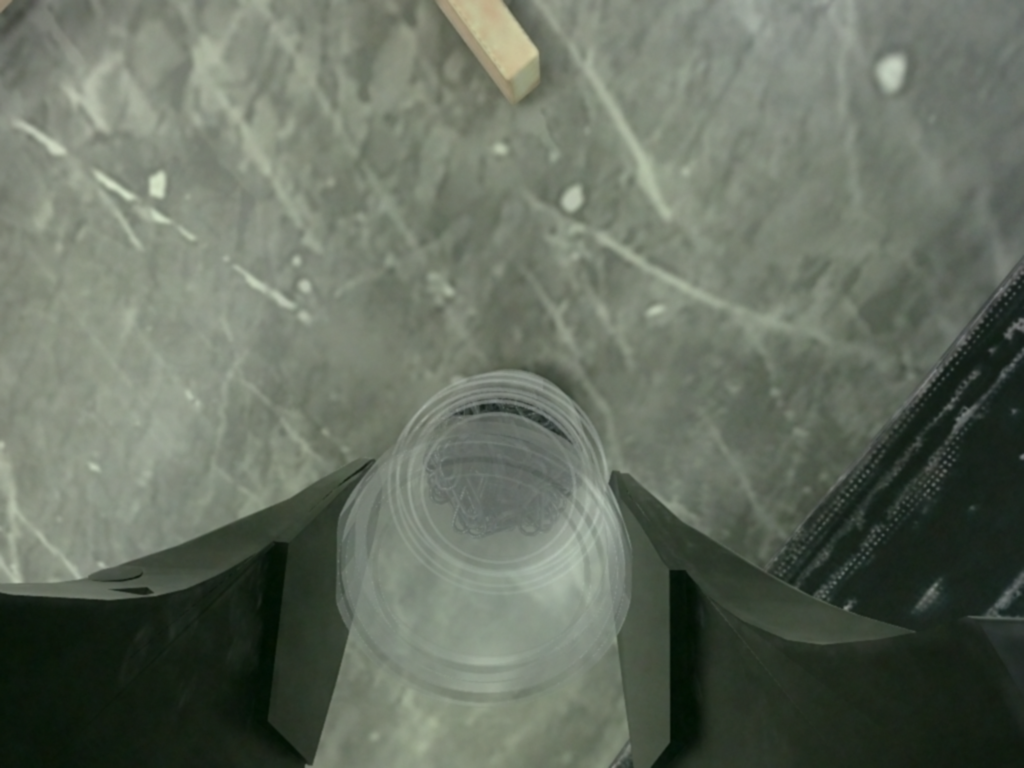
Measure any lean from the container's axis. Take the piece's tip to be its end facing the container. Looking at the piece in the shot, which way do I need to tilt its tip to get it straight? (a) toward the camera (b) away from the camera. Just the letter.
b
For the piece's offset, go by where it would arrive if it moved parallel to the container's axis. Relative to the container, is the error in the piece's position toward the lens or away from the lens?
Away from the lens
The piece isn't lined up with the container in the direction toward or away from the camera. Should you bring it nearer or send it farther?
Nearer
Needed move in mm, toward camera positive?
2.1 mm
